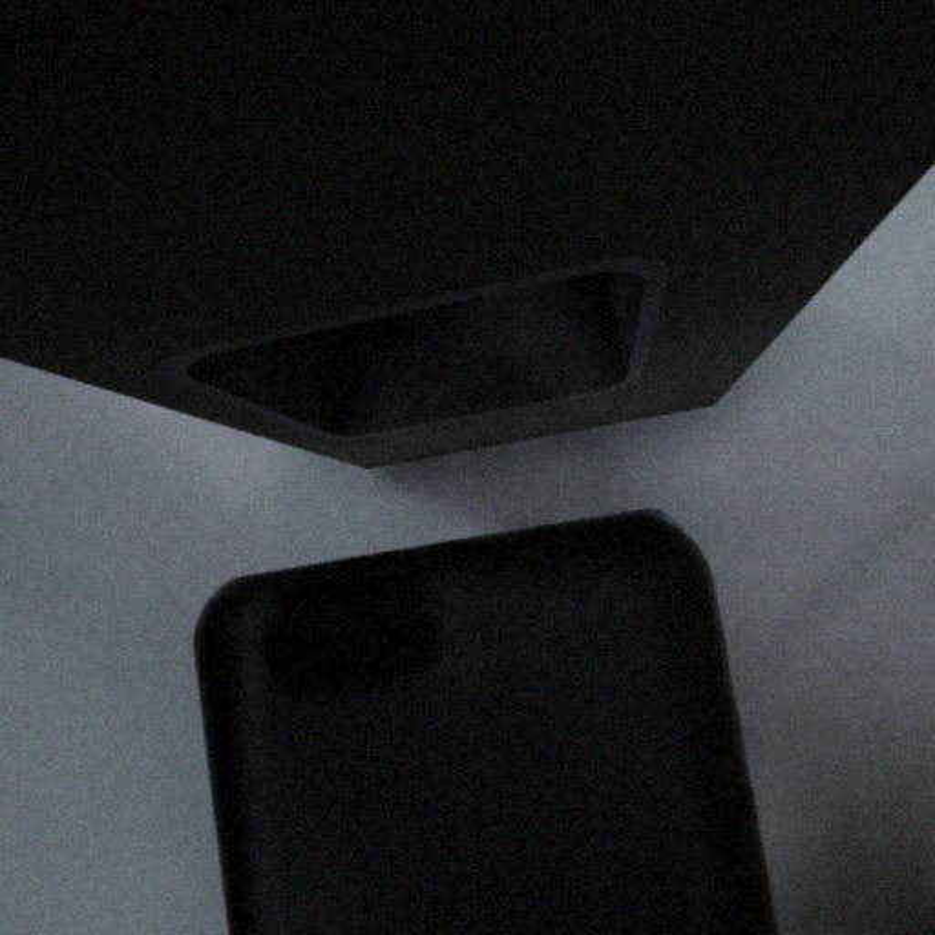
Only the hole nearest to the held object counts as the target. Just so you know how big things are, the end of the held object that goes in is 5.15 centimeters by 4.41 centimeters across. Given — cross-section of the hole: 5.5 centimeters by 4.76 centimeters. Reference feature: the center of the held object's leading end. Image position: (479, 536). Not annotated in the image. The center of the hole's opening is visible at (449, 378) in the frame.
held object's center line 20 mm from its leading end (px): (510, 723)
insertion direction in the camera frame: [-0.16, -0.98, 0.12]
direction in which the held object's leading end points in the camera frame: [-0.16, -0.98, 0.09]
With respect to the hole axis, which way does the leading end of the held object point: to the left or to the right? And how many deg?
0 degrees
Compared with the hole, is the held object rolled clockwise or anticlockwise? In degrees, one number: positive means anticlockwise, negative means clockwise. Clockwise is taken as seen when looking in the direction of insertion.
+5
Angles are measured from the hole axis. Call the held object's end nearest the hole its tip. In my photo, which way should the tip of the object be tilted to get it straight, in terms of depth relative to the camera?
Away from the camera
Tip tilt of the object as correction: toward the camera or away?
As correction, the tip should be tilted 2° away from the camera.
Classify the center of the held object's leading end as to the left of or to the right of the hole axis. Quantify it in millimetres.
0.6 mm right
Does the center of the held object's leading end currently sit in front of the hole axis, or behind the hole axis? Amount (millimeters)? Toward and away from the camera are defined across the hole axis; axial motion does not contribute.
12.9 mm in front
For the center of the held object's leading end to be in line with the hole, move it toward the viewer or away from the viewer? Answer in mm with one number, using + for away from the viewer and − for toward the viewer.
+12.9
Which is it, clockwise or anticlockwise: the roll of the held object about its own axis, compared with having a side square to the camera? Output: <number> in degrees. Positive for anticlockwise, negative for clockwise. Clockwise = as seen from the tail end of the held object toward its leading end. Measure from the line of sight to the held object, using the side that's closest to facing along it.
+14
